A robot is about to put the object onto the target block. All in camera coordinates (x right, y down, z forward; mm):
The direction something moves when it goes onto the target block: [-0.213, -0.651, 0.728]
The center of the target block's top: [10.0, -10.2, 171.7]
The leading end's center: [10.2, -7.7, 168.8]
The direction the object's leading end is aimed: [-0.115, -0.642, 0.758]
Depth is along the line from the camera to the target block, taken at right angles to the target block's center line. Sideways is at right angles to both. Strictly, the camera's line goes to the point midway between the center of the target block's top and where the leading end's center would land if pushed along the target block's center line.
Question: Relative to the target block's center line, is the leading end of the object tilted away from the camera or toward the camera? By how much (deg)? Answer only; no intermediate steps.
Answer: away, 3°
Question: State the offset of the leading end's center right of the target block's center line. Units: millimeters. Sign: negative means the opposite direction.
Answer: -1
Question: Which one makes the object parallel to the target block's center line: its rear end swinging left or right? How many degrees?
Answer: right, 5°
